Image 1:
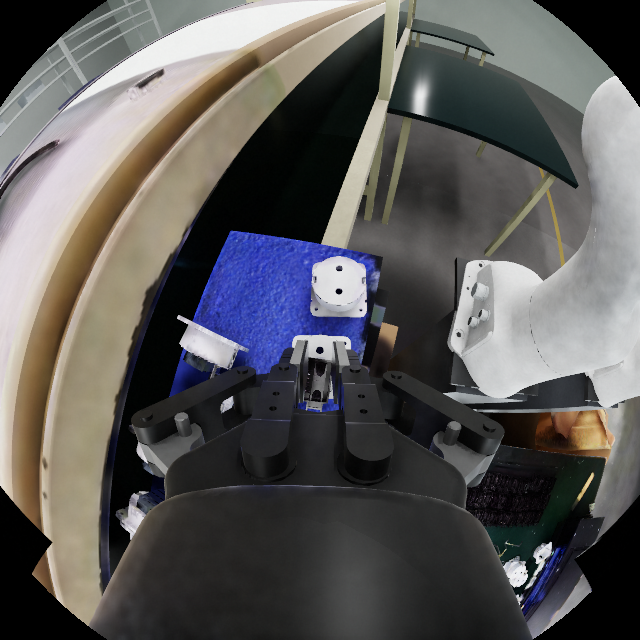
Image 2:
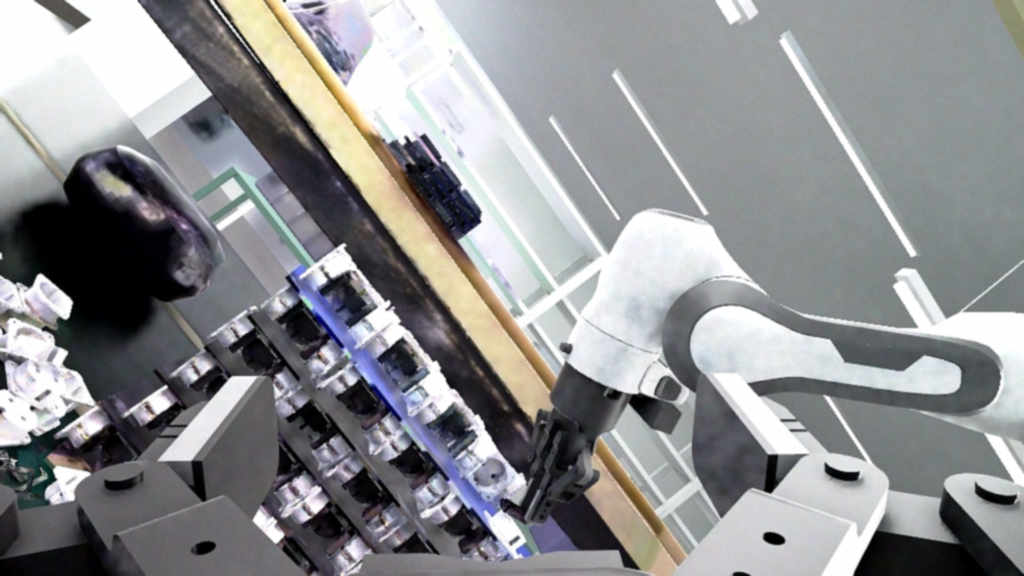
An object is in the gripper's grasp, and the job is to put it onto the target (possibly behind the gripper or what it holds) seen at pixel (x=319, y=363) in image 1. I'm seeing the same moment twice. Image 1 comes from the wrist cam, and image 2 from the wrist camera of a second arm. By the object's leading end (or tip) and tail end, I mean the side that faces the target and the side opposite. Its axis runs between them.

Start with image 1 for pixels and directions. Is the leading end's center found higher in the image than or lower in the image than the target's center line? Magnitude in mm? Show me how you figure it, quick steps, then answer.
Leading end at (317,381), target at (319,363)
Gap along the axis ≈ 6.3 mm
Pushed straight on, it lands at (317,382)
Its miss has a component of 18.3 px toward the bottom of the picture
Scale that way ≈ 1.45 px/mm
Offset = 18.3 / 1.45 = 12.6 mm
Answer: 12.6 mm lower
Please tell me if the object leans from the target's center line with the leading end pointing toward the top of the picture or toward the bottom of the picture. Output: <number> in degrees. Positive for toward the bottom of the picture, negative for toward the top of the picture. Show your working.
Leading end at (317,381)
10 mm back along its center line: (316,385)
If it were straight, that would be at (315,380)
The difference has a component of 5.2 px toward the bottom of the picture
At about 1.6 px/mm, that's 5.2 / 1.6 = 3.2 mm
Its tail end leans asin(3.2 / 10) = 19° that way, so its leading end points toward the top of the picture
Answer: -19
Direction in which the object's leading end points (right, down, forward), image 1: [0.01, -0.03, 1.00]
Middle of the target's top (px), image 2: (514,524)
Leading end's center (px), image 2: (512,513)
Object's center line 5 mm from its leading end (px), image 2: (515,509)
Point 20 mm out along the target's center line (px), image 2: (529,513)
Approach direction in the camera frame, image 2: [-0.80, 0.60, -0.09]
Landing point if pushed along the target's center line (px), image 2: (507,517)
